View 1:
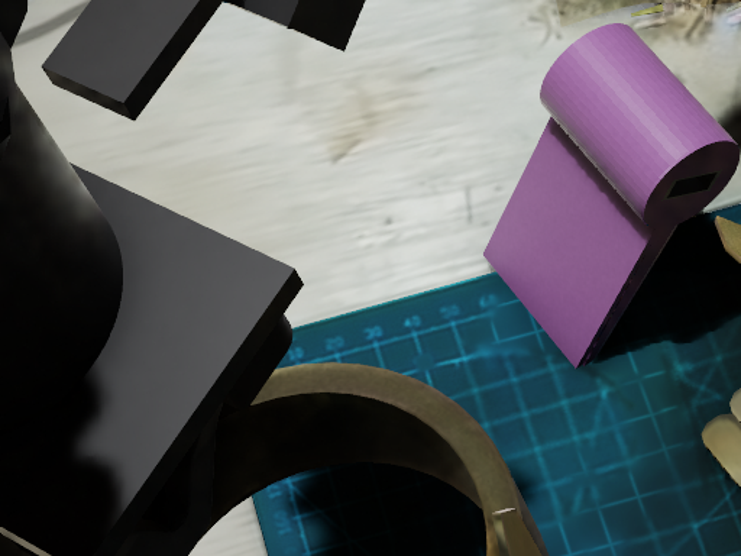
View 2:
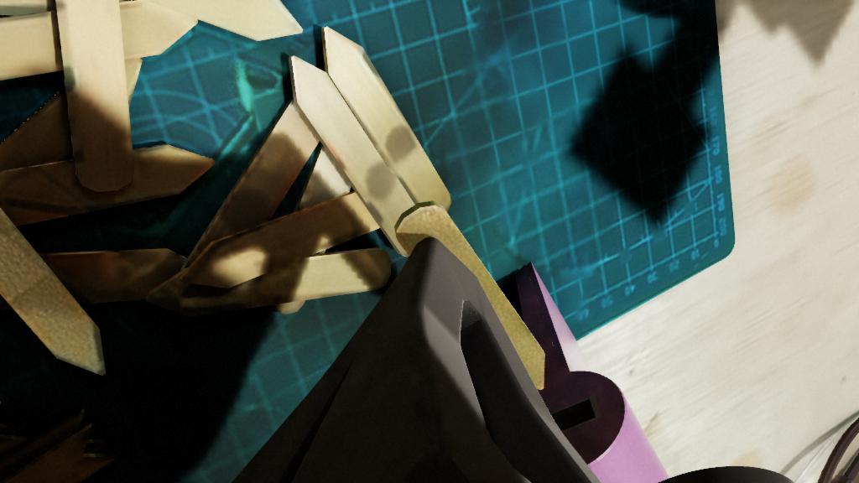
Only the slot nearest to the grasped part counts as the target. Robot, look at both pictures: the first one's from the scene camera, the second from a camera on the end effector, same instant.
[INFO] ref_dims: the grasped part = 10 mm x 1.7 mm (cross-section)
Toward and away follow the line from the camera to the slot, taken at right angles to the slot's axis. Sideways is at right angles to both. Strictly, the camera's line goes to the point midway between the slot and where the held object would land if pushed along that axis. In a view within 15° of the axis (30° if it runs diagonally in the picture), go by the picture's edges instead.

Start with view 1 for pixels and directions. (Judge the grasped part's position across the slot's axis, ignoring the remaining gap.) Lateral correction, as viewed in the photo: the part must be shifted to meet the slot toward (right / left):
Right

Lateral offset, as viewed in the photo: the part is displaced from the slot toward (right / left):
Left

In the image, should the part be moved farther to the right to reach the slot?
Yes

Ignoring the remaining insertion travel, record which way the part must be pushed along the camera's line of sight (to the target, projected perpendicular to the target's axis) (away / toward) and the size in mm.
Toward, 2 mm

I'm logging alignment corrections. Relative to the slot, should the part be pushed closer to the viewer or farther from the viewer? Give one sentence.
It should be pushed closer to the viewer.

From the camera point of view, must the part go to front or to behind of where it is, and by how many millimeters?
To front, 2 mm

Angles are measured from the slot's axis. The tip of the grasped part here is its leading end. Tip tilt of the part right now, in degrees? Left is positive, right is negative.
+6°

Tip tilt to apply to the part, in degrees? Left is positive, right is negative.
-6°

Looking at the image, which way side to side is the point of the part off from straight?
Left

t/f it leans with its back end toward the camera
true

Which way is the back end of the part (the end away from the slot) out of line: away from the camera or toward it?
Toward it

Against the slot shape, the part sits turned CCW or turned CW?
CCW

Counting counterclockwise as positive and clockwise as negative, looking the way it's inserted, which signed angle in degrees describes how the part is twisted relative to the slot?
11°

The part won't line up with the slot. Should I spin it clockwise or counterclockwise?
Spin it 11° clockwise.
